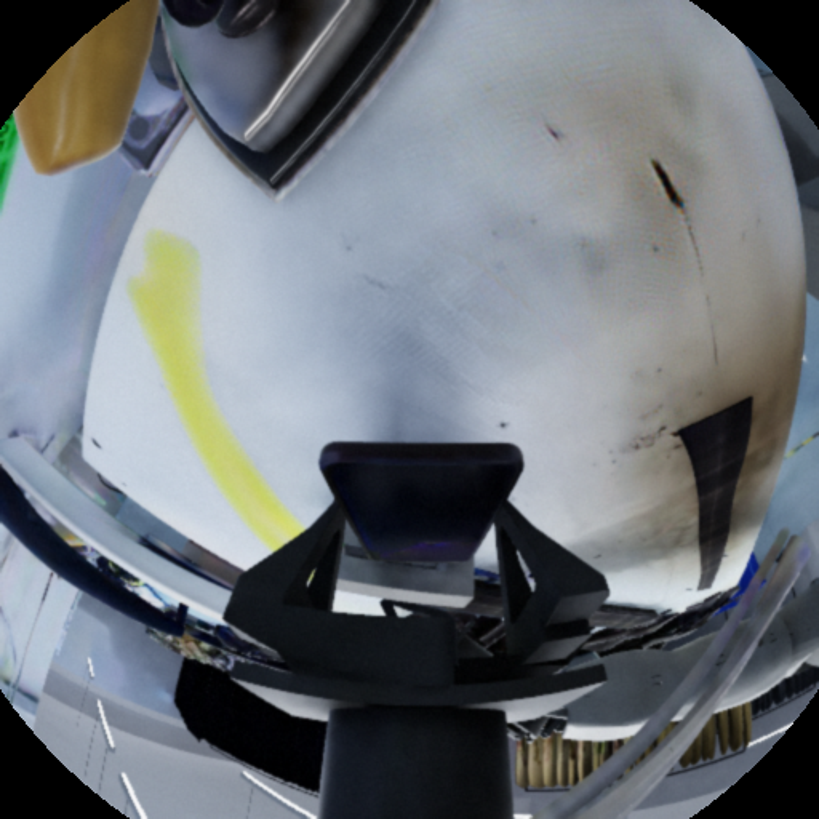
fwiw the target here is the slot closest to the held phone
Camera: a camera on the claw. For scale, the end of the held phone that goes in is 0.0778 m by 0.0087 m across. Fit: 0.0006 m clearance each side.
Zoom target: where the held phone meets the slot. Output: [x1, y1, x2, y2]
[270, 320, 570, 620]
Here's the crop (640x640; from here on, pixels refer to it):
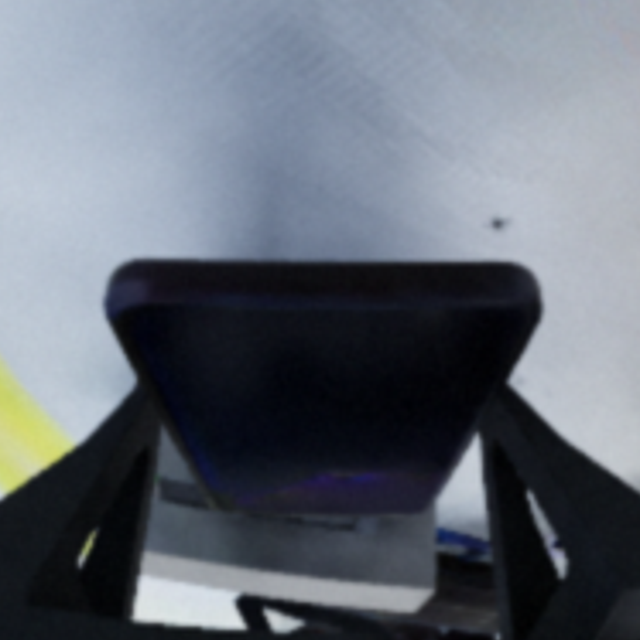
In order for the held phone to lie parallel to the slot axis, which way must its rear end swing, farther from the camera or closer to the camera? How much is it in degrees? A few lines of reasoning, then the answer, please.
Leading end at (320, 506)
50 mm back along its center line: (320, 468)
If it were straight, that would be at (346, 443)
The difference has a component of 29.5 px closer to the camera
At about 2.86 px/mm, that's 29.5 / 2.86 = 10.3 mm
Its rear end leans asin(10.3 / 50) = 12° that way, so its leading end points farther from the camera
Final answer: Farther, 12°
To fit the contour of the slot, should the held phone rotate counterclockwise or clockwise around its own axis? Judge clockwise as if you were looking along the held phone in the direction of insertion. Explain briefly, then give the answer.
Across its leading end, its midline runs from (223, 503) to (416, 505)
Matched to the slot, that would run from (224, 495) to (416, 513)
So it's rolled about 5° counterclockwise
Final answer: Clockwise
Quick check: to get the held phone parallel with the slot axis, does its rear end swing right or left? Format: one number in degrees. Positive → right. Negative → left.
6
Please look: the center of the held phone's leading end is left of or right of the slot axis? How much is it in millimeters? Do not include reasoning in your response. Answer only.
Right, 20.9 mm
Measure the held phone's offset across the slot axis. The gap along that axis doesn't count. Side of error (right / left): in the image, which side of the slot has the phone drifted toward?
Right
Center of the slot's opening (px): (259, 506)
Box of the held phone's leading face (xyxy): [222, 492, 417, 516]
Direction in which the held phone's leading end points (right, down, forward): [0.02, 0.62, 0.79]
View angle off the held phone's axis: 13°
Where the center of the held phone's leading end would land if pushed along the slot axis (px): (315, 517)
